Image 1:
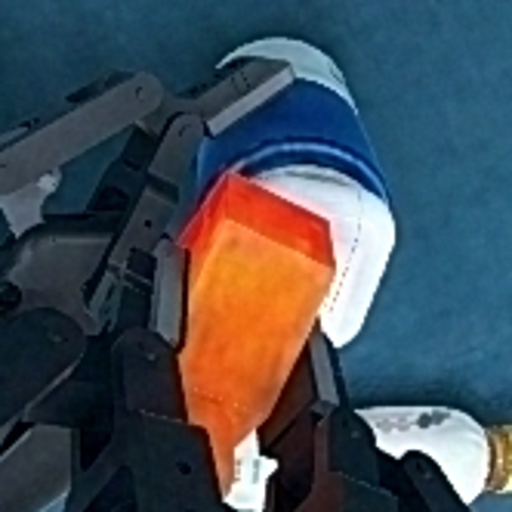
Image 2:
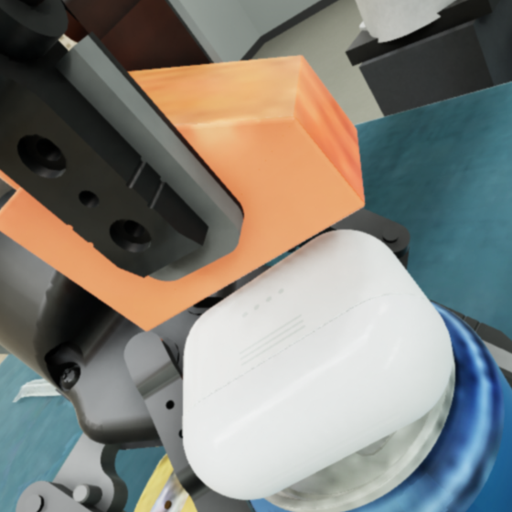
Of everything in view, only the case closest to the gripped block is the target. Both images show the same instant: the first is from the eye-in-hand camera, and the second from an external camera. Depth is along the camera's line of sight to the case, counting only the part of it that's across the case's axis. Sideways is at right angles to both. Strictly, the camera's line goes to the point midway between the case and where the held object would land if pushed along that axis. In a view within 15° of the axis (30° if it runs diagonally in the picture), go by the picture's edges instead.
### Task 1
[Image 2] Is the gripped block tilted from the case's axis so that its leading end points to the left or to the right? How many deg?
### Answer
5° right

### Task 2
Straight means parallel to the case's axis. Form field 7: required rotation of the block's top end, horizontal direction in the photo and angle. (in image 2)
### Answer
Right, 5°
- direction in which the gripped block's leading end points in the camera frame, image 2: [0.66, 0.59, 0.47]
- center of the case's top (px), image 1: (307, 288)
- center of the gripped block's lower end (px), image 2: (246, 236)

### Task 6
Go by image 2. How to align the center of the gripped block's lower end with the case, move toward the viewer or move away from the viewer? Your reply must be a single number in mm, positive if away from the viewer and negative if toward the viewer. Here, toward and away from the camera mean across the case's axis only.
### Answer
-24.0

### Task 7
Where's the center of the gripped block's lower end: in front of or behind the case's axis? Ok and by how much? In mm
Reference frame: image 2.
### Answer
24.0 mm behind

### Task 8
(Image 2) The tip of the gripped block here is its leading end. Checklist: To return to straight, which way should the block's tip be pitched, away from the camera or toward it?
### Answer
The tip should be pitched 3° away from the camera.
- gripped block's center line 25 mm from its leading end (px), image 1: (214, 345)
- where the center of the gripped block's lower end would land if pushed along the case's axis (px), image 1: (217, 268)

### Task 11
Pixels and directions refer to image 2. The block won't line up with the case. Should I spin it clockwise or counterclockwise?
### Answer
Spin it 17° counterclockwise.

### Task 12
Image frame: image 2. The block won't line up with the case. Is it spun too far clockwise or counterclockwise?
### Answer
It's spun 17° too far clockwise.
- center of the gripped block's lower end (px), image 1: (217, 277)
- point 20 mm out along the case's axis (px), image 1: (317, 334)
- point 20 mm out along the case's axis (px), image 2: (198, 252)
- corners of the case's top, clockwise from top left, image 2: (184, 321), (334, 219), (398, 324), (183, 449)
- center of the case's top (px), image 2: (267, 322)
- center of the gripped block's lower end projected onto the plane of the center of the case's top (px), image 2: (257, 249)
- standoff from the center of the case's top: 4.2 mm
